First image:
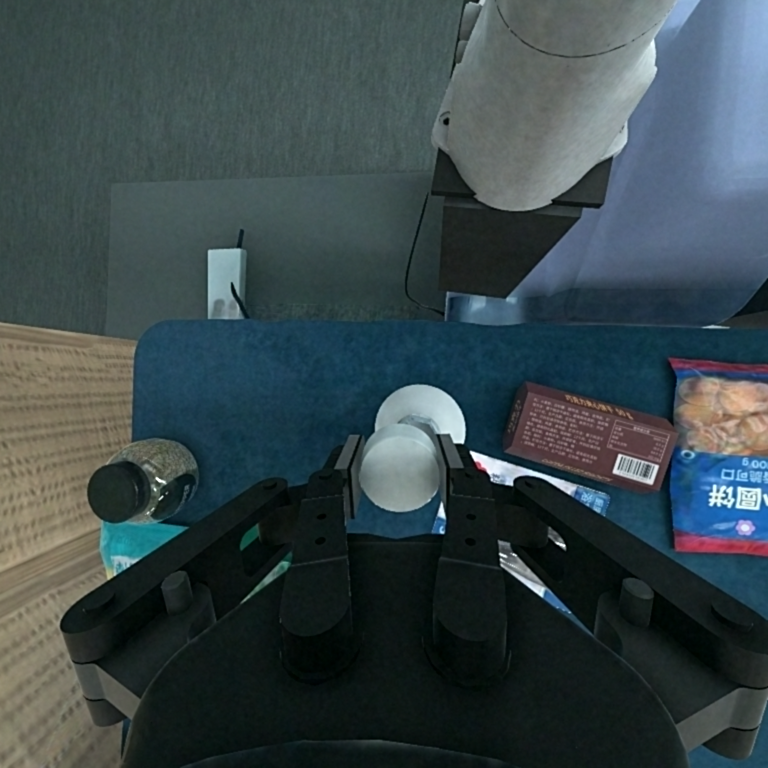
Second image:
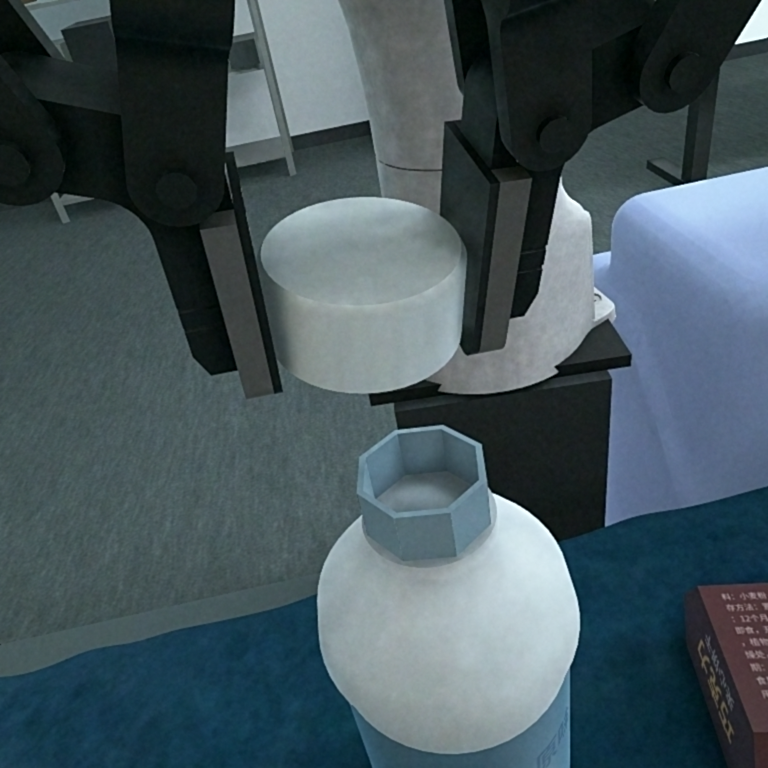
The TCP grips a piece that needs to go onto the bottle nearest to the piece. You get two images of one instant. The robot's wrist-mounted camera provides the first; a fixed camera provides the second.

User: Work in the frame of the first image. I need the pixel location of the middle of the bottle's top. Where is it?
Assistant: (415, 442)
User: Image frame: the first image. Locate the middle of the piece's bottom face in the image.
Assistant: (399, 459)
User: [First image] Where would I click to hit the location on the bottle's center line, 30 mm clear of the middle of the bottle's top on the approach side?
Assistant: (412, 454)
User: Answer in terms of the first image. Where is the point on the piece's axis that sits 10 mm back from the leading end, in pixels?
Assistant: (399, 468)
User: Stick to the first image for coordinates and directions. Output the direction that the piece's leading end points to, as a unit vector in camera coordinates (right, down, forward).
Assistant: [0.05, -0.19, 0.98]
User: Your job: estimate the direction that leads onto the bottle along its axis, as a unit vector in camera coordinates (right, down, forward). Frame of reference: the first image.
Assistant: [0.16, -0.02, 0.99]
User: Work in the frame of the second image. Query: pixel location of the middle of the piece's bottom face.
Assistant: (365, 326)
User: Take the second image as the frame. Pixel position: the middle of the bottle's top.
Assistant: (420, 468)
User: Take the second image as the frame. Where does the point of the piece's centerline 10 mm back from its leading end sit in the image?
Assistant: (363, 282)
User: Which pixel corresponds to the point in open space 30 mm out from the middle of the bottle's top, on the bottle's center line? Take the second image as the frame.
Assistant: (400, 357)
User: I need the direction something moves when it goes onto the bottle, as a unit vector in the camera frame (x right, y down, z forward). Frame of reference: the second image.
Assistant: [0.16, 0.80, 0.57]
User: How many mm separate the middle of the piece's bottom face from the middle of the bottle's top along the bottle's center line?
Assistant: 38.7 mm
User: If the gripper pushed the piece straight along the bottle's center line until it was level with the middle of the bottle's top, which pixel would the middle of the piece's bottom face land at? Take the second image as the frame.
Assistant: (396, 475)
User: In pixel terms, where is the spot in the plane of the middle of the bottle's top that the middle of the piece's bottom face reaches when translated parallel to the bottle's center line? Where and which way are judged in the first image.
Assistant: (406, 442)
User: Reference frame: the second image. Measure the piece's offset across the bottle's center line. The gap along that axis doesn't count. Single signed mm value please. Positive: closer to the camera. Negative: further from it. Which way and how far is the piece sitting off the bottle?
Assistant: 0.8
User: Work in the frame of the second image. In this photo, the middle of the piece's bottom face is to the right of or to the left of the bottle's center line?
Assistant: left
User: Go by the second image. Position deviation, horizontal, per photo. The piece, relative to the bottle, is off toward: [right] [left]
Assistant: Left
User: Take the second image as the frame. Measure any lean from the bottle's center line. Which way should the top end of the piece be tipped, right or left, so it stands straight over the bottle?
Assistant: It should be tipped left.
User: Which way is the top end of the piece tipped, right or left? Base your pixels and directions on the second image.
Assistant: It's tipped right.
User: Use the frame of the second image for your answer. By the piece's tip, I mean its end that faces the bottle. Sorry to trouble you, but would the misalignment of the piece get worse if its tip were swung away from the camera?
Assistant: Yes
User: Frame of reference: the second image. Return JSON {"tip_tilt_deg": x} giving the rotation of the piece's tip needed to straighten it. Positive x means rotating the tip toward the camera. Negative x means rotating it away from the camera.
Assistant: {"tip_tilt_deg": 9}
